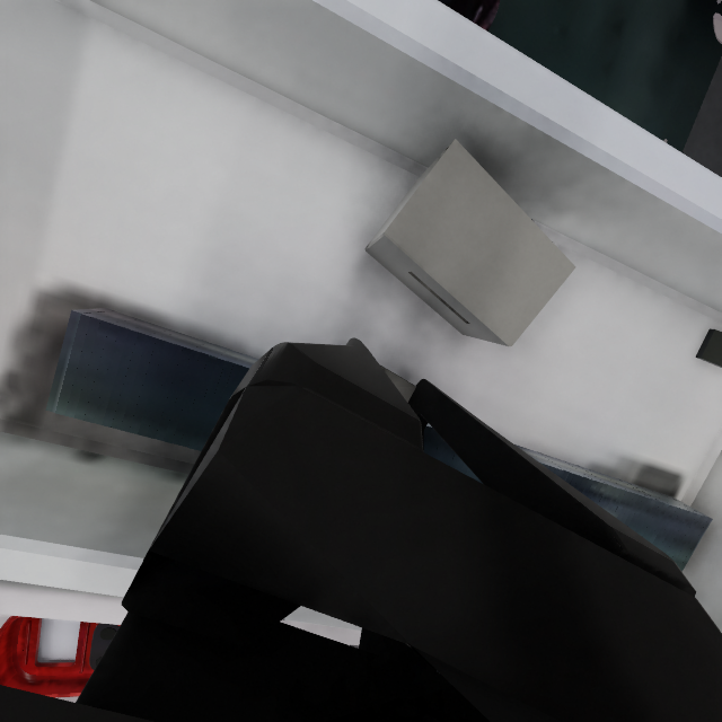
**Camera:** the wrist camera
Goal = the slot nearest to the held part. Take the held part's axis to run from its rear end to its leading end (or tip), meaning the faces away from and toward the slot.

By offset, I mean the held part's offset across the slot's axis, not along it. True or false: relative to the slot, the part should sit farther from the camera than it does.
False

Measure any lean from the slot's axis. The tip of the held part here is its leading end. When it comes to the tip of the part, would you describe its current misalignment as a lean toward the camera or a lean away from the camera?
Away

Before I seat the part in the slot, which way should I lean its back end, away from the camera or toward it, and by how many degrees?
Away from the camera, by 7 degrees.

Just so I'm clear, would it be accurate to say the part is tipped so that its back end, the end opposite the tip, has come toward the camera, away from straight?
Yes

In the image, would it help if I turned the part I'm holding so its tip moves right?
Yes

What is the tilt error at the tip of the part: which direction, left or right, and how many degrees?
Left, 8°
